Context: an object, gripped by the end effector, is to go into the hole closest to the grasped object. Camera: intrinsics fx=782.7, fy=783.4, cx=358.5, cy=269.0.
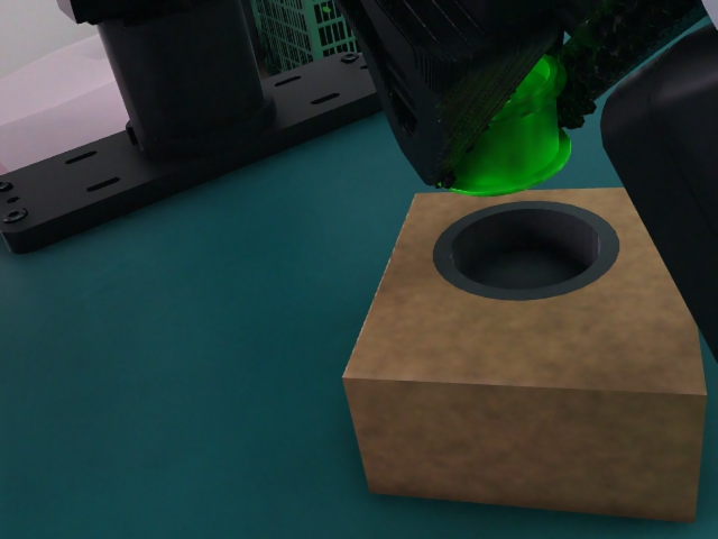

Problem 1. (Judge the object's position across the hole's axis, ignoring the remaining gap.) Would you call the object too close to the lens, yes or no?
No
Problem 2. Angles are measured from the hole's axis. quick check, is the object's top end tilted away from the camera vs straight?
no
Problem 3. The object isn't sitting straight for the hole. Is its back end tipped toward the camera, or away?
Toward
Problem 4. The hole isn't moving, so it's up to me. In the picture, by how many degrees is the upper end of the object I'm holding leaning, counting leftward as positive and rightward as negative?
2°
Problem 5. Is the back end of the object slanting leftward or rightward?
It slants leftward.
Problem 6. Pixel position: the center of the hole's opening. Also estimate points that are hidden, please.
[523, 246]
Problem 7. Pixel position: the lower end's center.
[497, 160]
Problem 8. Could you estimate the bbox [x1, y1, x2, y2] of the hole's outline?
[449, 208, 600, 289]
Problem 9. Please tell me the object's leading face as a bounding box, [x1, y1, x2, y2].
[427, 123, 570, 201]
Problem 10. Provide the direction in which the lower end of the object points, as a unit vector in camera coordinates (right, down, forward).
[0.22, 0.76, 0.61]
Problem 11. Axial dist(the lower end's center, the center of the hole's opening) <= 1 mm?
no
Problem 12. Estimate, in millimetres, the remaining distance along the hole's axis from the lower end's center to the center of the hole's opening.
19.8 mm
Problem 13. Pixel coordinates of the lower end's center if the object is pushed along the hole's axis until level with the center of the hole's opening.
[503, 230]
